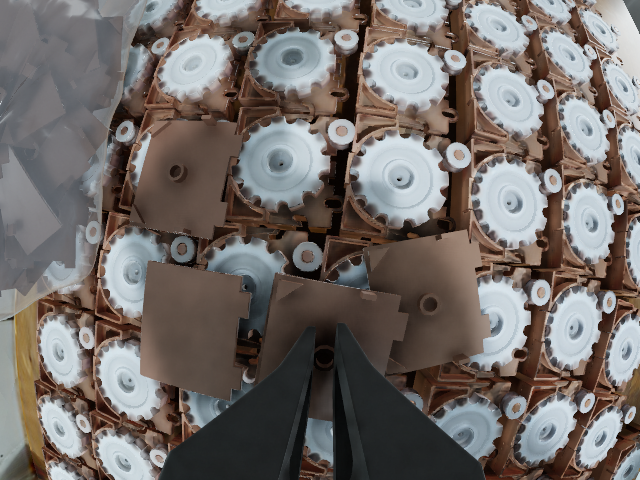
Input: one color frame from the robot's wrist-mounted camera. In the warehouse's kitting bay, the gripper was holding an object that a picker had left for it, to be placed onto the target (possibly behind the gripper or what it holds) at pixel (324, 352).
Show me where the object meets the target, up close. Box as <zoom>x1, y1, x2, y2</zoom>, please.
<zoom>180, 180, 480, 480</zoom>
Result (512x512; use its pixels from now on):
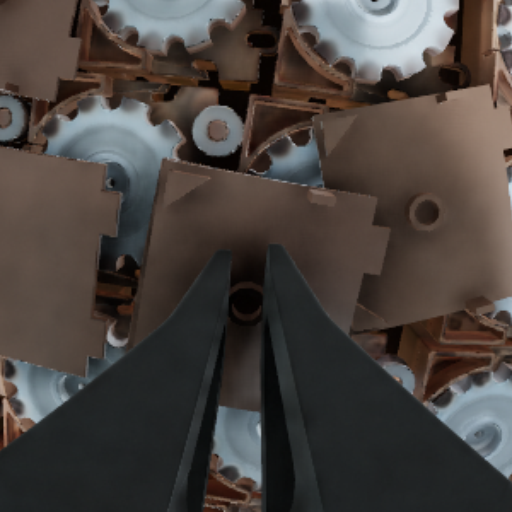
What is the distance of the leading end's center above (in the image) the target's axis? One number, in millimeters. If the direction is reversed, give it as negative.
0
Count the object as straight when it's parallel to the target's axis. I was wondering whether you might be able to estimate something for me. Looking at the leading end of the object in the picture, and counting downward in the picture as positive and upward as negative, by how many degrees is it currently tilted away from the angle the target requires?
-4°
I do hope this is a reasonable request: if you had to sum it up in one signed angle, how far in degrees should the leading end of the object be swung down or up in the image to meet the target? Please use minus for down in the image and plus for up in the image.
-4°
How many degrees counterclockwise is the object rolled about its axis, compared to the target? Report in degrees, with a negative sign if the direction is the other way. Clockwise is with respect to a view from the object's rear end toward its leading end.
1
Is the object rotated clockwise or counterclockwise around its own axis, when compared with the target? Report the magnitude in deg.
1 degree counterclockwise
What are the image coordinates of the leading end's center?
[257, 300]
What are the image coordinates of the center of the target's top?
[245, 294]
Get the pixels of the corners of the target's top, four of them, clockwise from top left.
[160, 155], [379, 198], [326, 415], [120, 374]
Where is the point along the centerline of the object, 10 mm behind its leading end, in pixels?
[258, 315]
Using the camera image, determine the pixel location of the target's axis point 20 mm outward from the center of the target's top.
[242, 318]
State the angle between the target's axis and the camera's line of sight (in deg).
15
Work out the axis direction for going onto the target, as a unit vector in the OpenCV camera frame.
[0.05, 0.10, 0.99]
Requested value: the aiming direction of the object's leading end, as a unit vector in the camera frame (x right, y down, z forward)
[0.02, 0.04, 1.00]
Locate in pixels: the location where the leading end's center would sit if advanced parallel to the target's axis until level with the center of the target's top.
[258, 294]
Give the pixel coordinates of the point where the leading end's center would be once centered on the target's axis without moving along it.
[245, 300]
